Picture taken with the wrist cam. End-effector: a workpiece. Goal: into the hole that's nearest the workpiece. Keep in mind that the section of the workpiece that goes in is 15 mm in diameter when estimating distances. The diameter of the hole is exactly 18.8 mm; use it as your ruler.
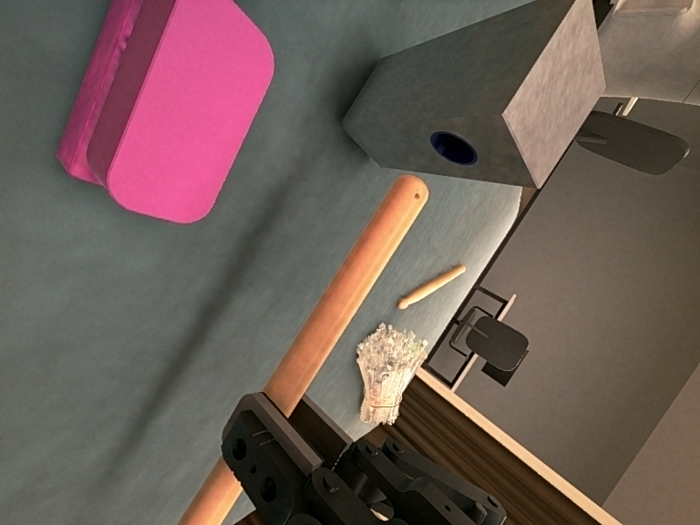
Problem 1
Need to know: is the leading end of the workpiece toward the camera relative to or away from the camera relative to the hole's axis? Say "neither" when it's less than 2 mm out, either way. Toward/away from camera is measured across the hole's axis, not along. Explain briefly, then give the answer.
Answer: Leading end at (417, 180), hole at (453, 149)
Gap along the axis ≈ 20.6 mm
Pushed straight in, it lands at (445, 136)
Its miss has a component of 7.4 px toward the camera
Scale that way ≈ 1.25 px/mm
Offset = 7.4 / 1.25 = 5.9 mm
Answer: Toward

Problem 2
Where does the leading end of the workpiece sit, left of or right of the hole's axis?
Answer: Left
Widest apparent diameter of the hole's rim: 45 px
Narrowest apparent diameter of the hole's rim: 22 px
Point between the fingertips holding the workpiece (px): (269, 419)
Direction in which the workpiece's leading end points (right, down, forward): [0.53, -0.84, -0.02]
